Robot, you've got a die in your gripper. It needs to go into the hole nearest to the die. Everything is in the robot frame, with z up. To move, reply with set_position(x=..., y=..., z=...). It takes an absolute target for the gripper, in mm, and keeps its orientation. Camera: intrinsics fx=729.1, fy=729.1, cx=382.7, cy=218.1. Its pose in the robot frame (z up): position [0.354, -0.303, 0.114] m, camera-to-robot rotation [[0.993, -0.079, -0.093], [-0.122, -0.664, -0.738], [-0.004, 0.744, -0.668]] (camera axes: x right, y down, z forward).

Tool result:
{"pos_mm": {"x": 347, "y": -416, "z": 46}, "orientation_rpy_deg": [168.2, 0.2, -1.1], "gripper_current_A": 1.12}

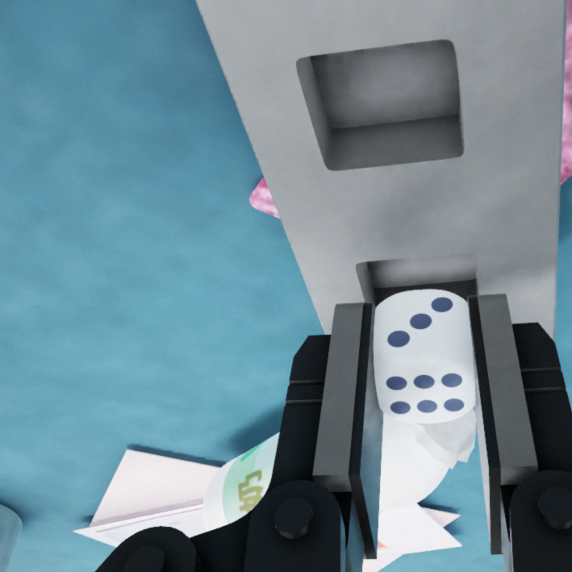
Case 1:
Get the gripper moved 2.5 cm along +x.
set_position(x=372, y=-416, z=46)
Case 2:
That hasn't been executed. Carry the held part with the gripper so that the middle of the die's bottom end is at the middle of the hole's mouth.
set_position(x=347, y=-419, z=37)
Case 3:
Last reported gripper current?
1.12 A
